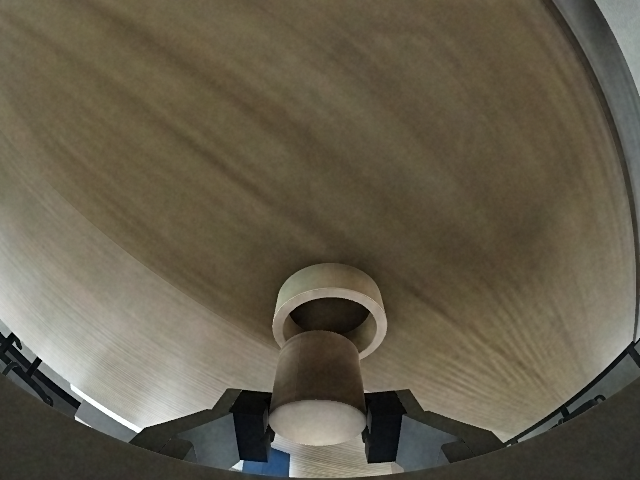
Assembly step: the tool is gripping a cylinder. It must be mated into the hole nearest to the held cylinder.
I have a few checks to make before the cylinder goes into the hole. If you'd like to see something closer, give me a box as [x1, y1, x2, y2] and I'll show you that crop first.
[250, 200, 510, 460]
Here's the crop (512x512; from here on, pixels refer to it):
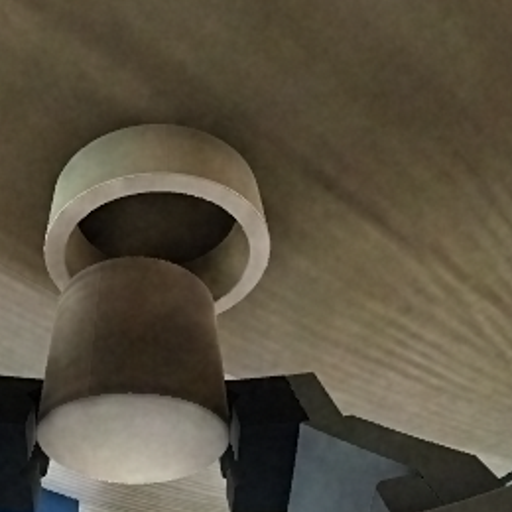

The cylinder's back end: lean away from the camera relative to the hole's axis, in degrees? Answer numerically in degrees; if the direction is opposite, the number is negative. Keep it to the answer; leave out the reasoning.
-6

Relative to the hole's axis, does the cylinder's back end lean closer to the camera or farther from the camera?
closer

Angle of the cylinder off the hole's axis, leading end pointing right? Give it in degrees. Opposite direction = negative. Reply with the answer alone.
0

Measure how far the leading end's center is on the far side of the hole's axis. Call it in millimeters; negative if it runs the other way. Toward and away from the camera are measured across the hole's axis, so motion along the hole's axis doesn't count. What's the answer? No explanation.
10.7

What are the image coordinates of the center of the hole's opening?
(157, 262)

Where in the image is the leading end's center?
(136, 312)

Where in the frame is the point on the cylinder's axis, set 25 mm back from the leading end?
(133, 424)

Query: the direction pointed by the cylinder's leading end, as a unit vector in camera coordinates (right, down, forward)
[0.01, -0.37, 0.93]

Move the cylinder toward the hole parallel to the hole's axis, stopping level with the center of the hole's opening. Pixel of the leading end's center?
(136, 299)

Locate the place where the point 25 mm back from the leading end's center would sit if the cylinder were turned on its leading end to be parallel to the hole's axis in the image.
(134, 432)

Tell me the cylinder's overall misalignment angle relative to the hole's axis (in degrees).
6°

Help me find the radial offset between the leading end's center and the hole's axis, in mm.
11.4 mm
